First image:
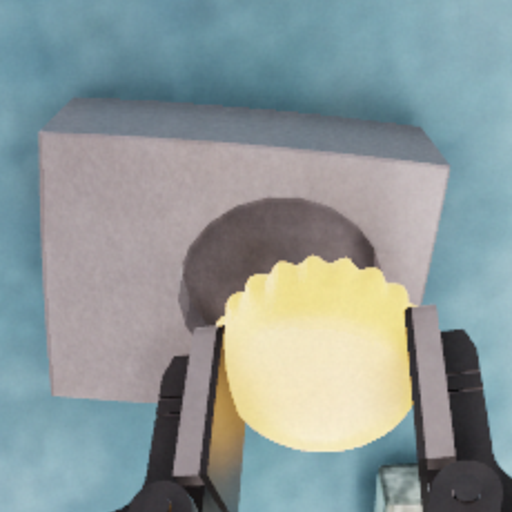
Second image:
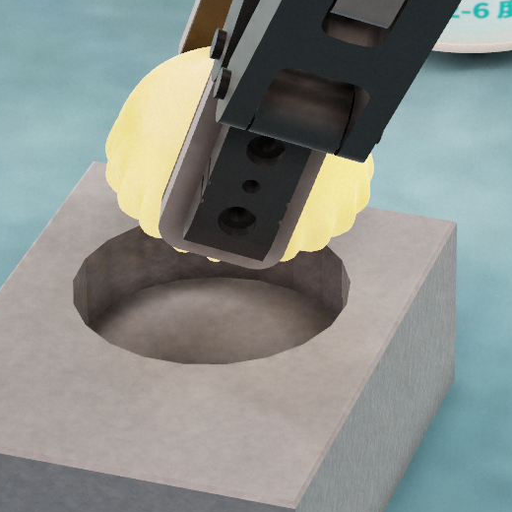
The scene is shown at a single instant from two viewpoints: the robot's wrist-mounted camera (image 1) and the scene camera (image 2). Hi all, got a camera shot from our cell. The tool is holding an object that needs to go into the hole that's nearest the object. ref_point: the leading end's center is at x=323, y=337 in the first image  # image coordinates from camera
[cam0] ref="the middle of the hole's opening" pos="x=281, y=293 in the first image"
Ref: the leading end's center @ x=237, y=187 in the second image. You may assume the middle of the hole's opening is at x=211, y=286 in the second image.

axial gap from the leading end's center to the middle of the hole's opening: 15.5 mm
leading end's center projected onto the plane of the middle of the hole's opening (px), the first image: x=317, y=304
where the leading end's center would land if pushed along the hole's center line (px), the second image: x=239, y=262
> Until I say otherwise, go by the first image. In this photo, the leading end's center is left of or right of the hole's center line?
right
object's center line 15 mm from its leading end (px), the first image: x=320, y=382
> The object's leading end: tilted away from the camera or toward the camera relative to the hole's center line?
toward
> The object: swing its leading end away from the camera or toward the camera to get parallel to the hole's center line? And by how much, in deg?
away, 7°
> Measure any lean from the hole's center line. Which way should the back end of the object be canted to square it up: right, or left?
It should be canted right.
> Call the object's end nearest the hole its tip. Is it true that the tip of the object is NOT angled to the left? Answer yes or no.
yes
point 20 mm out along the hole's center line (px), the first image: x=284, y=337
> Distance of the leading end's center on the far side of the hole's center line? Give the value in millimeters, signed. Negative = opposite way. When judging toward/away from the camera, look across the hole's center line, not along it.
3.9
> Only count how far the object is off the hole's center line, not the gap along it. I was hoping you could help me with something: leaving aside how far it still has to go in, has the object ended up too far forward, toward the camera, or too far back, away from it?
back
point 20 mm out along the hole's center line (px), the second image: x=208, y=189
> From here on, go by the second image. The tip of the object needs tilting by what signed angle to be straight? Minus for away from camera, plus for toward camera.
+8°
